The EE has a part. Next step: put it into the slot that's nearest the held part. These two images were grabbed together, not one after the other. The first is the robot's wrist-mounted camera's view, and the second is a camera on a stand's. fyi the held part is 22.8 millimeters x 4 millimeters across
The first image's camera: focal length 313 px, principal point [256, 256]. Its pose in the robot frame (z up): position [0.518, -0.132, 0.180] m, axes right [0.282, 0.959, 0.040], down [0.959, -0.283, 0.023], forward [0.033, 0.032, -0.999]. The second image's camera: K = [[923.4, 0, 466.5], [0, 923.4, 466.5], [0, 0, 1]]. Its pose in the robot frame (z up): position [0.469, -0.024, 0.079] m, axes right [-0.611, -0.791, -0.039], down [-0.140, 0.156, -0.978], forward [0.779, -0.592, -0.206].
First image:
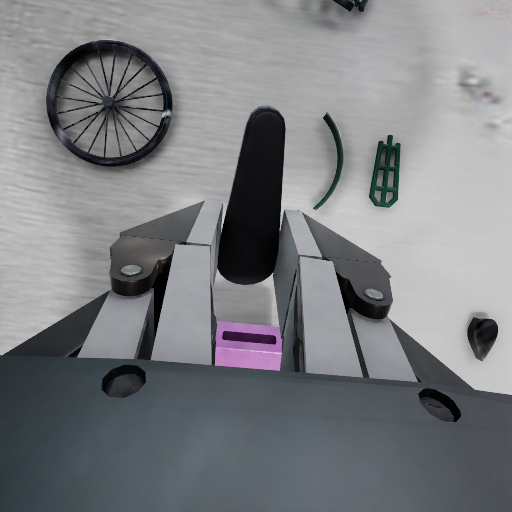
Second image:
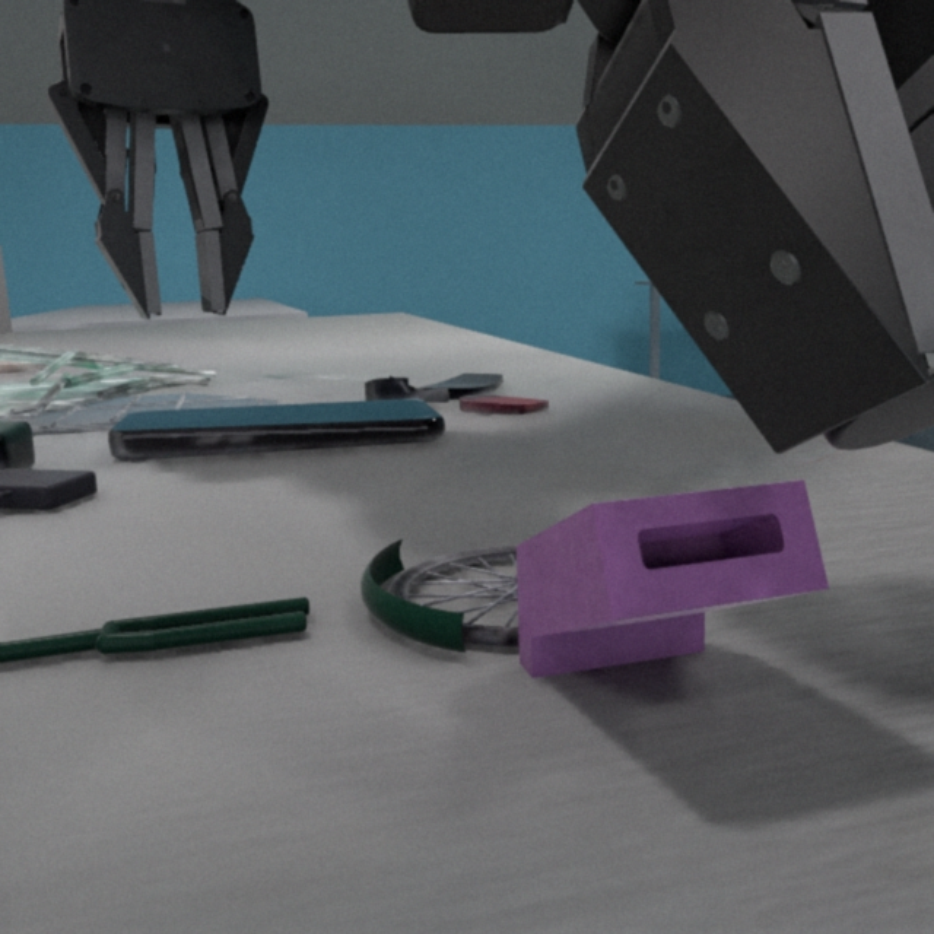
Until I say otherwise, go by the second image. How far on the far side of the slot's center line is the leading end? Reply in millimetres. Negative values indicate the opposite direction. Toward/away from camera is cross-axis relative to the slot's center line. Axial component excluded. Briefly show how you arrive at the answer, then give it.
The second image: leading end at [863, 436], slot at [712, 541]
The first image: leading end at [243, 282], slot at [249, 337]
Let g be the gap along the axis, d the offset away from the second image's camera, and s the offset downward in the second image
s ≈ -6.2 mm
In the second image it looks 22.2 mm out along the axis: 0.49 g + 0.87 d + 0.04 s = 22.2
In the first image it looks 20.5 mm out along the axis: 0.76 g - 0.18 d + 0.62 s = 20.5
Solving: g = 33.7 mm, d = 6.8 mm
Answer: 6.8
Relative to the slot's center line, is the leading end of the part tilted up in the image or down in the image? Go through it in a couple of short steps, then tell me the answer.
Leading end at [863, 436]
10 mm back along its center line: [910, 397]
If it were straight, that would be at [916, 414]
The difference has a component of 17.7 px up in the image
At about 8.53 px/mm, that's 17.7 / 8.53 = 2.1 mm
Its tail end leans asin(2.1 / 10) = 12° that way, so its leading end points down in the image
Answer: Down
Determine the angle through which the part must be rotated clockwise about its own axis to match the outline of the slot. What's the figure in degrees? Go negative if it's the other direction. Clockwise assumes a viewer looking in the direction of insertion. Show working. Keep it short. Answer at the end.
Across its leading end, its midline runs from [856, 423] to [870, 450]
Matched to the slot, that would run from [857, 422] to [868, 450]
So it's rolled about 6° counterclockwise
Answer: 6
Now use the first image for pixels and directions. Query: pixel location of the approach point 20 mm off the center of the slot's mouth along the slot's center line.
[254, 301]
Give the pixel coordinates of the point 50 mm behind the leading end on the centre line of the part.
[260, 160]
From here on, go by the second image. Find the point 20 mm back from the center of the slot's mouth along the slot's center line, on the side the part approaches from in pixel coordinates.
[781, 518]
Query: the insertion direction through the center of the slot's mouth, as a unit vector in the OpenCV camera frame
[-0.22, 0.24, 0.95]
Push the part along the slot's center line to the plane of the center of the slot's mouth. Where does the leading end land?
[733, 491]
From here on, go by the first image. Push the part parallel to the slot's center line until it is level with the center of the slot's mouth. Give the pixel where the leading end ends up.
[236, 347]
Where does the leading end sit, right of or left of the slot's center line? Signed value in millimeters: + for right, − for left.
-5.1
